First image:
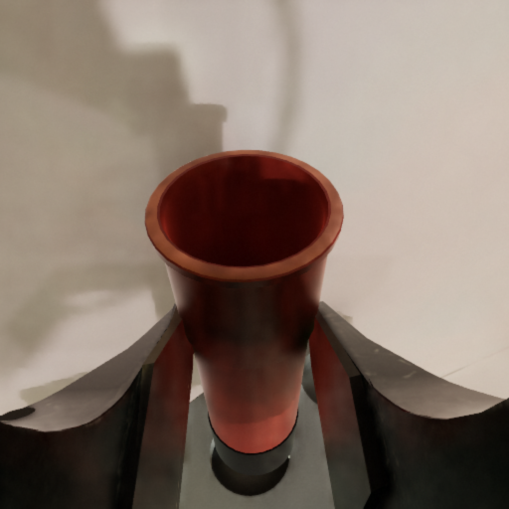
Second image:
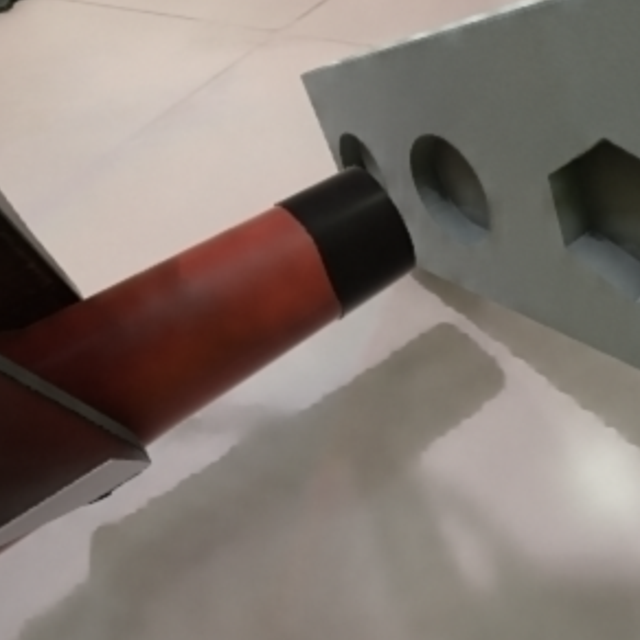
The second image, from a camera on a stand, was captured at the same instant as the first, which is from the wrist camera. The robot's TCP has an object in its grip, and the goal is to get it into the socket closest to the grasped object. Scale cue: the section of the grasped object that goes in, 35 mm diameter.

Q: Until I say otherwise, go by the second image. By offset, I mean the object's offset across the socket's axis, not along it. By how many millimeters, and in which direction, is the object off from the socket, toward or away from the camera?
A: 1.2 mm away from the camera

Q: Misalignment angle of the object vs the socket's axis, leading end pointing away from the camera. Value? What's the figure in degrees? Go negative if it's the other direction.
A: -2.0

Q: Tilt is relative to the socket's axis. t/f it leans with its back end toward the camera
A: false

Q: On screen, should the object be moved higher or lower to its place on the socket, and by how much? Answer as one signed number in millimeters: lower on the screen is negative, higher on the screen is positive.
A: -2.2 mm

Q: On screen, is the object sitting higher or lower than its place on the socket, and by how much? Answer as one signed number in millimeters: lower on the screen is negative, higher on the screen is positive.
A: +2.2 mm
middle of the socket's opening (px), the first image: (249, 452)
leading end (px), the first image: (254, 433)
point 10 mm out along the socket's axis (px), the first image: (249, 444)
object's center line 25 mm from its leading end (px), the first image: (253, 406)
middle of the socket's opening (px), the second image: (447, 191)
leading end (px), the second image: (380, 220)
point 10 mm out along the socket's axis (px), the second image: (420, 206)
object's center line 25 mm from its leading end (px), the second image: (303, 264)
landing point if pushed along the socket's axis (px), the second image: (441, 186)
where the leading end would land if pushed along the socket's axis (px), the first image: (255, 452)

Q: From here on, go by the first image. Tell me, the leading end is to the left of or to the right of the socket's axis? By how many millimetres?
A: right, 2.5 mm

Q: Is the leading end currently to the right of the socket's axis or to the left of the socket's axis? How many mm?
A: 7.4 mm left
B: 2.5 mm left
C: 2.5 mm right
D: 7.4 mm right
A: C
